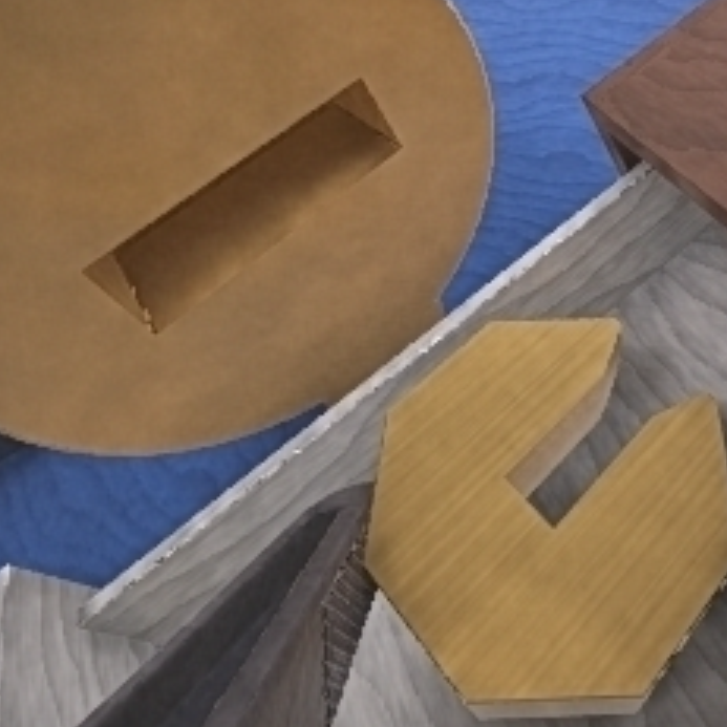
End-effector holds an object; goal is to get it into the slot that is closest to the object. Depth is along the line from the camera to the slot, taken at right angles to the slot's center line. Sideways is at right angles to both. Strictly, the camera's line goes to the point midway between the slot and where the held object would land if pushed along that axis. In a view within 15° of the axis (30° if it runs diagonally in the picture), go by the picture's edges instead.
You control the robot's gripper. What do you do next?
Tilt the object's tail end 14° toward the camera, pivoting on its leading end. Twist it 8° counterclockwise, as seen from its tail end. Shift the object 25.5 mm toward the camera. Then guide it straight in.
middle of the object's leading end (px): [447, 386]
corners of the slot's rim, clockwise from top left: [80, 271], [361, 76], [402, 147], [156, 335]
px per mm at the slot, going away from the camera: 5.9
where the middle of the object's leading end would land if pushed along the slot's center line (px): [354, 291]
